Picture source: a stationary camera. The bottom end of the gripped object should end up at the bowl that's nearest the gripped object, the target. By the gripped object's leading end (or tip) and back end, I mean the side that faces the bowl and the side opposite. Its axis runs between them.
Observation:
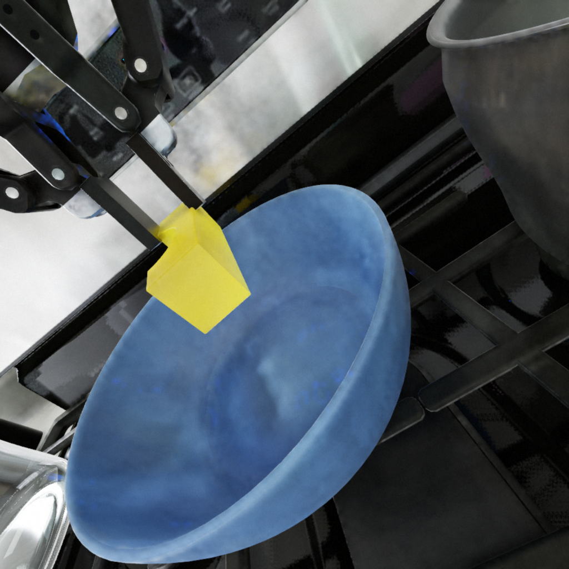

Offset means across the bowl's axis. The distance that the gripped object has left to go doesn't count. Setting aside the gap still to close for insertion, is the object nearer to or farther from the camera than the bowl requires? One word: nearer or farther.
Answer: farther
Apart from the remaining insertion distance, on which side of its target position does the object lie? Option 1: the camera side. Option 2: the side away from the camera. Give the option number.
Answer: 2
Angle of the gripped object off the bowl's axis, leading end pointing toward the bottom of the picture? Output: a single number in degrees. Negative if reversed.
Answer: 0
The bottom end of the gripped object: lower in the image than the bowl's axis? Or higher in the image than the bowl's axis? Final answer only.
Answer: Higher
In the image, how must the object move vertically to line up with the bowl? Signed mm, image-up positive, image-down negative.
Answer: -14.6 mm
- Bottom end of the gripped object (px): [213, 267]
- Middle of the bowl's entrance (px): [210, 306]
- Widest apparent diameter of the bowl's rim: 433 px
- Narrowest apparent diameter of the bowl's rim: 200 px
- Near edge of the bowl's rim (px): [314, 421]
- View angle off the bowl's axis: 66°
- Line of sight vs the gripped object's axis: 71°
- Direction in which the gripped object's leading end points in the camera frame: [0.58, 0.62, 0.53]
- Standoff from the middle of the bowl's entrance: 9.1 mm
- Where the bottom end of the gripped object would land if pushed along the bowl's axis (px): [226, 279]
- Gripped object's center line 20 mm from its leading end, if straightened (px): [181, 237]
